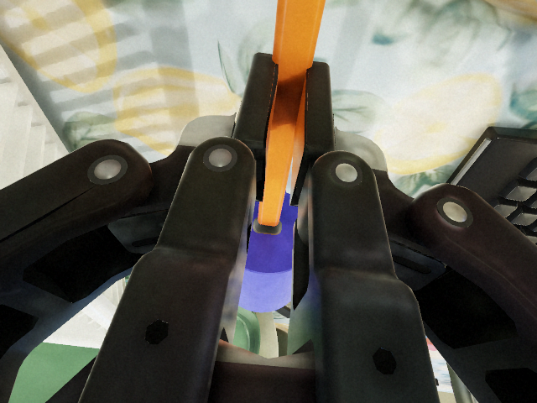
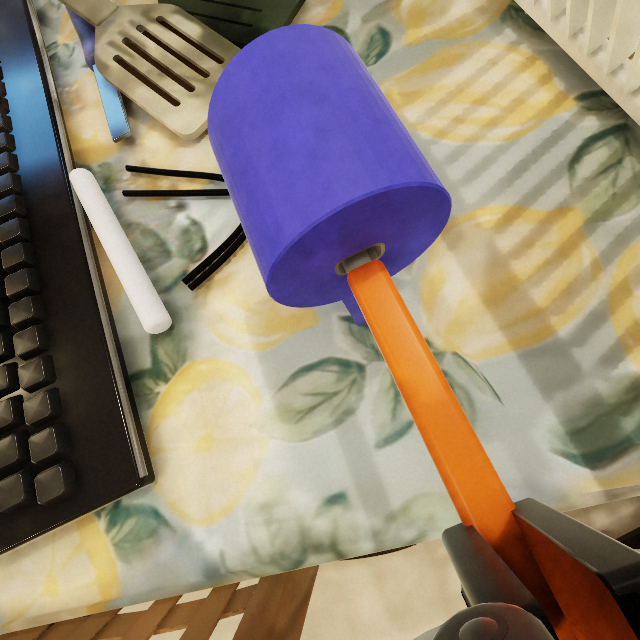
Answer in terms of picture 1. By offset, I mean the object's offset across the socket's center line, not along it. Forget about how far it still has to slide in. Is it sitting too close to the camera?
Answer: No

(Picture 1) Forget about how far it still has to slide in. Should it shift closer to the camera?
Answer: Yes

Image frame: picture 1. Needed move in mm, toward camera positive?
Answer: 1 mm

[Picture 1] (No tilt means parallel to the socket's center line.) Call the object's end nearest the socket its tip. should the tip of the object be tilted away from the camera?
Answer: no
